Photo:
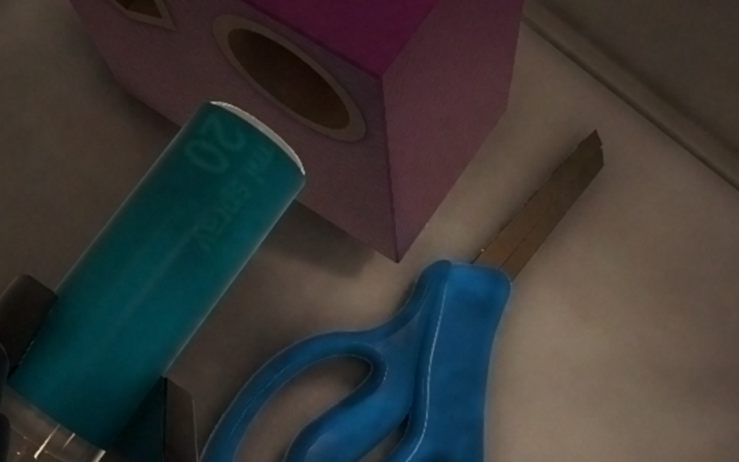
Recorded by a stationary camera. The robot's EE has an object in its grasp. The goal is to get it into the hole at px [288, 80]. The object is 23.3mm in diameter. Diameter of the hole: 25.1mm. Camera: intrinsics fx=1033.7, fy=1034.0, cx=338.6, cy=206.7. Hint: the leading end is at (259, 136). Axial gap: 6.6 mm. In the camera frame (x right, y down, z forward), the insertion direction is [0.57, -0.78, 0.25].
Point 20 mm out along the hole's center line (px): (216, 173)
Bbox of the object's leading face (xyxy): [209, 96, 308, 174]
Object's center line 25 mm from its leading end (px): (174, 246)
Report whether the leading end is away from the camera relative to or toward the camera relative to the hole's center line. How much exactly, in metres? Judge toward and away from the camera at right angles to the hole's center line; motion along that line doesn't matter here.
Away, 0.0156 m
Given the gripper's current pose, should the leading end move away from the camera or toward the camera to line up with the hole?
Toward
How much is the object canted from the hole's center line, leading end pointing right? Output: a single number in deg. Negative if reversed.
0
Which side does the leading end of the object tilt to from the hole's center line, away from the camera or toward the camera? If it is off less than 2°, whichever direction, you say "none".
none
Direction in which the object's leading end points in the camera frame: [0.57, -0.79, 0.23]
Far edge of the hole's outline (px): (275, 98)
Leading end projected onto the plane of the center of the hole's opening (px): (280, 108)
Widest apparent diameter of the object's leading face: 123 px
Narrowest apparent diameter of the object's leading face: 30 px
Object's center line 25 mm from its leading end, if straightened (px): (174, 246)
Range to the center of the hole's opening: 17.4 cm
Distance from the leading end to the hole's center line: 0.0157 m
